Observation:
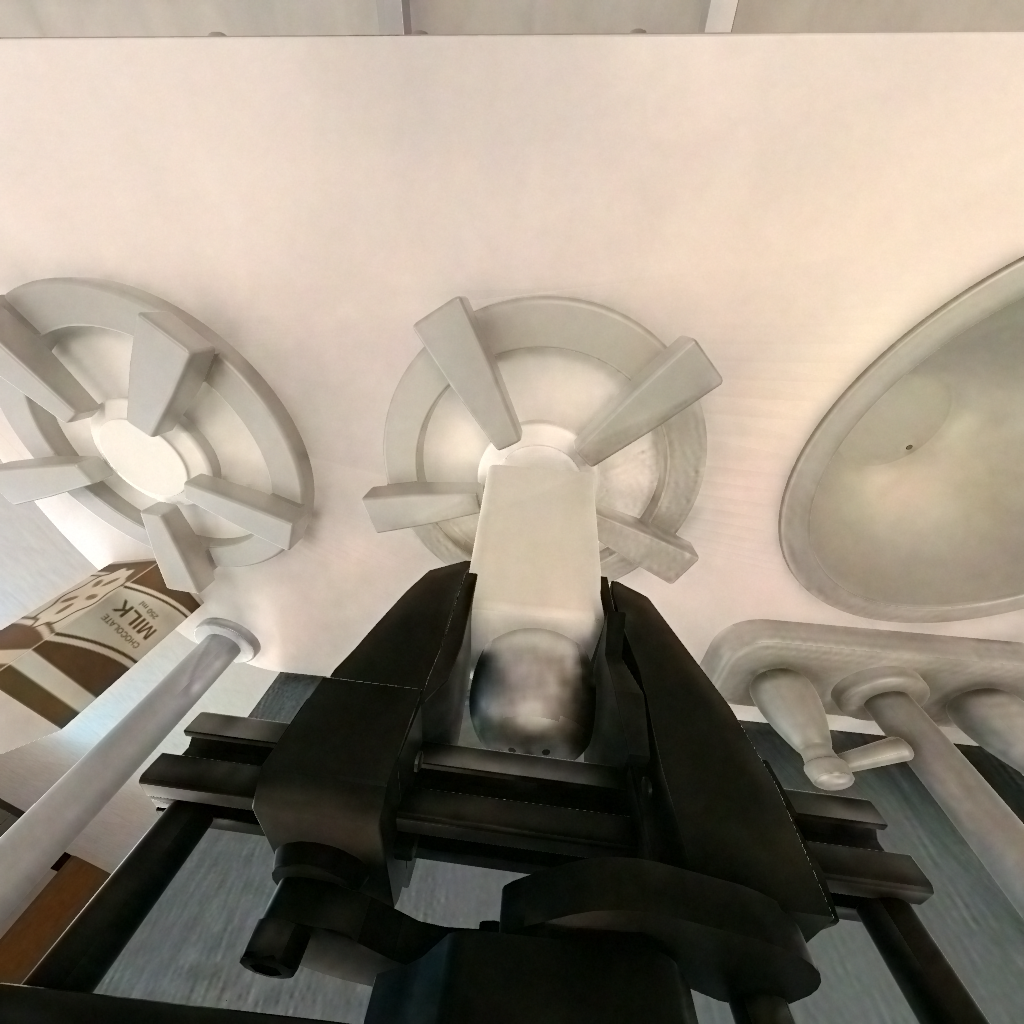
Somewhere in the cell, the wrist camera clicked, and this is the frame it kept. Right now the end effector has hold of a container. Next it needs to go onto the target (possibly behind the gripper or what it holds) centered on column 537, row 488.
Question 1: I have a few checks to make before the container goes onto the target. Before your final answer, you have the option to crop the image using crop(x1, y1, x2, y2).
crop(340, 330, 880, 870)
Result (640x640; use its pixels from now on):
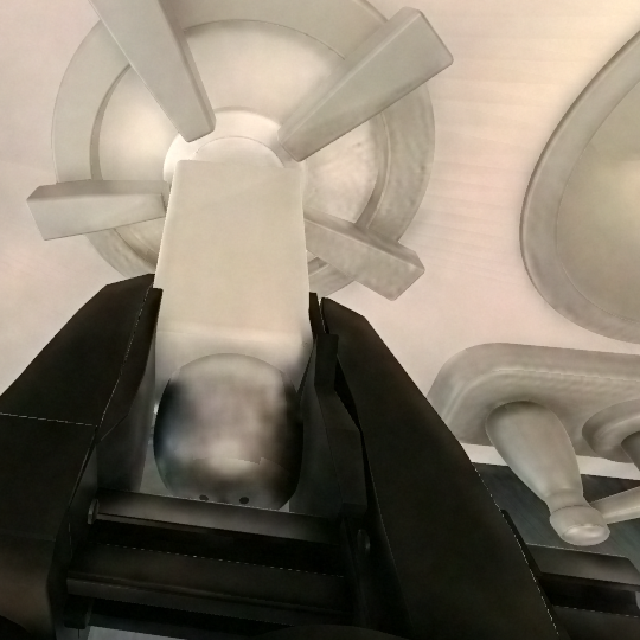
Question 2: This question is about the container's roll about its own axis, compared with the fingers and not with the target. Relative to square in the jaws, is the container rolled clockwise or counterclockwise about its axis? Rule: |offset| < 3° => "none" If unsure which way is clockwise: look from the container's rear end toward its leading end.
none
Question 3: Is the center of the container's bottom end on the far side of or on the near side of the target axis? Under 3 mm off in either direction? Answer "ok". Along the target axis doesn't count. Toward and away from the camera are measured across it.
ok
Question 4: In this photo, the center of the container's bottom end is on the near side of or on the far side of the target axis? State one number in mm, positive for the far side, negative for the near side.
-0.6
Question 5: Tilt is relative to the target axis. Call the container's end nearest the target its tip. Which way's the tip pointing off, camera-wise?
Toward the camera.
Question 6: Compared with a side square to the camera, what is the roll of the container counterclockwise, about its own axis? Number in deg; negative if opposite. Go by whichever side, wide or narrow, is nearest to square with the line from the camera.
-3
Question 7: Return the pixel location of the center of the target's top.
(234, 187)
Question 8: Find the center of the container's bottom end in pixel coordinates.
(232, 214)
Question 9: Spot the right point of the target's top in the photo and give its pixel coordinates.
(288, 190)
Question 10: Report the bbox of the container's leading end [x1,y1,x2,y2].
[174, 157, 301, 262]
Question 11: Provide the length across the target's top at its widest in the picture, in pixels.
106 px
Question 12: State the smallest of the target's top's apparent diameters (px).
94 px
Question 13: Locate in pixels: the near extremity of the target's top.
(237, 136)
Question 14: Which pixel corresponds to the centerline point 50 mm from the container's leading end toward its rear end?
(224, 355)
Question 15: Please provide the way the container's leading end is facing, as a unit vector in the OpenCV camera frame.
[0.09, -0.58, 0.81]
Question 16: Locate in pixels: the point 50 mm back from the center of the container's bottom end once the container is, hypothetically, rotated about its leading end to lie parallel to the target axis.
(224, 345)
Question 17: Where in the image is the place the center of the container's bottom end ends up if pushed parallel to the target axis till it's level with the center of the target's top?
(234, 186)
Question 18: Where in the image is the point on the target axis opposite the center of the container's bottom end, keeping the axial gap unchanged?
(232, 215)
